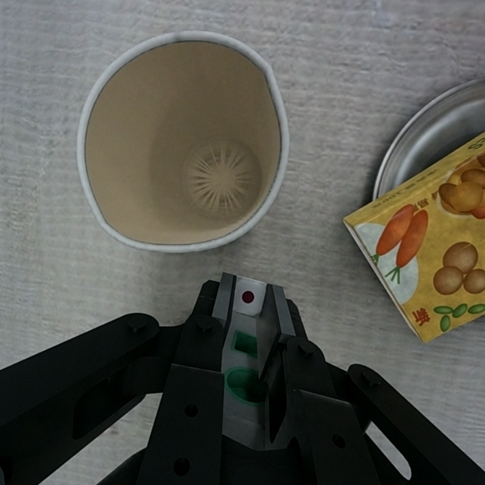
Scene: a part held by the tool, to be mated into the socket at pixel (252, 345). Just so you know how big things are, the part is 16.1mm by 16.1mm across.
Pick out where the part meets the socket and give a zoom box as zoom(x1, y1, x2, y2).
zoom(120, 260, 300, 440)
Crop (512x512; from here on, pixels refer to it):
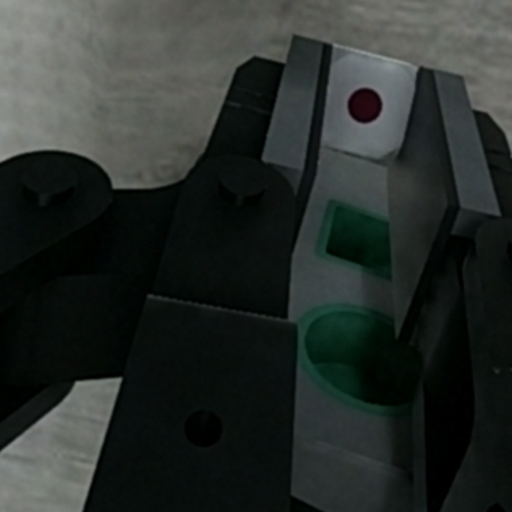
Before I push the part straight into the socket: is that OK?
No. Tilt the part's tail end 4.0° right and 13.3° to the near side, pivoting on its leading end. Turn it 8.0° clockwise, as seen from its tail end. Move the part 11 mm right and 16 mm to the far side. Then push it straight in.
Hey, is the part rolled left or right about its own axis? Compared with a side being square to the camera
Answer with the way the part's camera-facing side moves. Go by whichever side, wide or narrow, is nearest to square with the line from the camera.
right
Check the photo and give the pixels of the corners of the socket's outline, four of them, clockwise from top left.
[336, 204], [425, 234], [426, 287], [324, 253]
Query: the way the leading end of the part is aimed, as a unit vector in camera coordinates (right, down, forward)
[-0.25, 0.96, -0.10]
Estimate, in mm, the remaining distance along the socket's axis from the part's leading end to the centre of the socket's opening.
23 mm
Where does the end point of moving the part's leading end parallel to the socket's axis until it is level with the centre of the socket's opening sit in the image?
[310, 265]
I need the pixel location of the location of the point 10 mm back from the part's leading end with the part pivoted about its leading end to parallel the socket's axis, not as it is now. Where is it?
[364, 91]
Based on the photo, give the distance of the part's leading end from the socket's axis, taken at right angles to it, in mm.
19 mm
